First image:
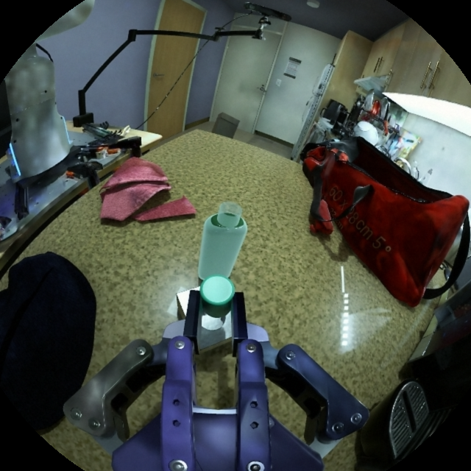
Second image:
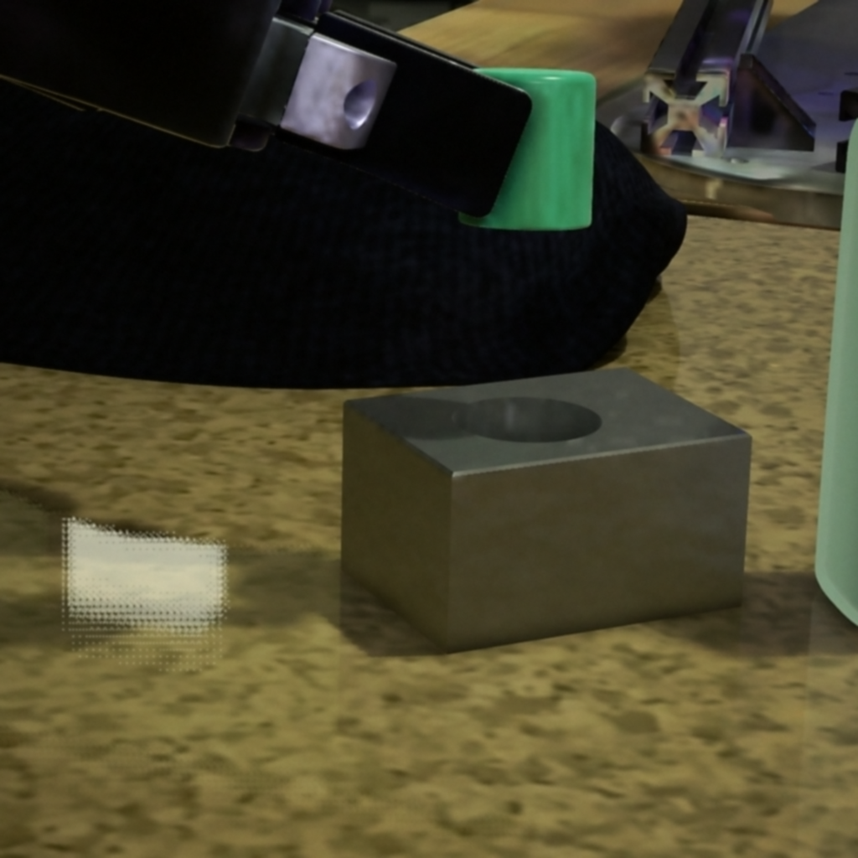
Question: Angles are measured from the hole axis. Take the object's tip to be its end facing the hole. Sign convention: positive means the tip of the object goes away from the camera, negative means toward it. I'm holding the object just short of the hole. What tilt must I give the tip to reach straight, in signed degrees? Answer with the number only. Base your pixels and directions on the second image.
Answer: 8
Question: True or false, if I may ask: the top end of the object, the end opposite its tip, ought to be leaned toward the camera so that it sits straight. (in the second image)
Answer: True
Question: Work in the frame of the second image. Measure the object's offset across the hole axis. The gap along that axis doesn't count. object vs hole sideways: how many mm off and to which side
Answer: 1.6 mm, left
